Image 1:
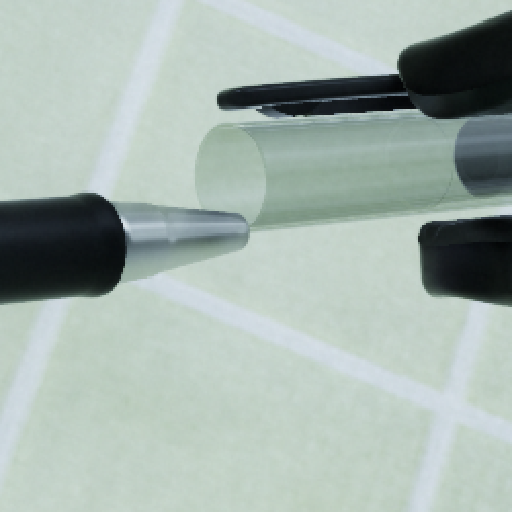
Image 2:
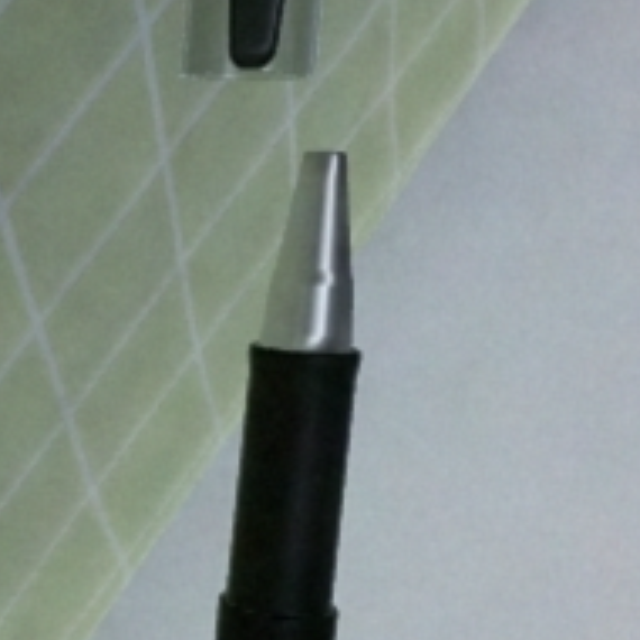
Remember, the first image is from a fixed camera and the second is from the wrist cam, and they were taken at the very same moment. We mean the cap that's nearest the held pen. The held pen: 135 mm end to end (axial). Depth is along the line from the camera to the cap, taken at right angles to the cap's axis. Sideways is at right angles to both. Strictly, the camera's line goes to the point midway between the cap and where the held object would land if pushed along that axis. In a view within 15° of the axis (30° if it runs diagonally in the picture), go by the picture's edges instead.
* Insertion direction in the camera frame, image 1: [0.71, -0.12, 0.69]
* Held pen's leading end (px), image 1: [238, 231]

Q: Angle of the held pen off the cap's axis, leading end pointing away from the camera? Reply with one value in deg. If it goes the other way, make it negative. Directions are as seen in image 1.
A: -0.3
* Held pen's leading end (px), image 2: [325, 151]
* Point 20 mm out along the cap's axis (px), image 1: [46, 194]

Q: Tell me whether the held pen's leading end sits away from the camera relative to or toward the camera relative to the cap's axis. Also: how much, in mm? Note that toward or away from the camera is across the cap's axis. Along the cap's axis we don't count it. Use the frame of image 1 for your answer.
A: 6.6 mm toward

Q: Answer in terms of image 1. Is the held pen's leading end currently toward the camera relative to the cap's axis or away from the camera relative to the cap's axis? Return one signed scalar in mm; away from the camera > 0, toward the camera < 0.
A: -6.6
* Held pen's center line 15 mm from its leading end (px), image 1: [98, 243]
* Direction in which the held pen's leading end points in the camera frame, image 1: [0.72, -0.11, 0.69]
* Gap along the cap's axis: 5.3 mm
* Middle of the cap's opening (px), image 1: [230, 178]
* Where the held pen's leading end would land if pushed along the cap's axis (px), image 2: [332, 81]
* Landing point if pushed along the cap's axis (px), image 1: [285, 226]
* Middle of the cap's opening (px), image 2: [246, 76]
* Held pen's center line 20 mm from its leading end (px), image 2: [298, 403]
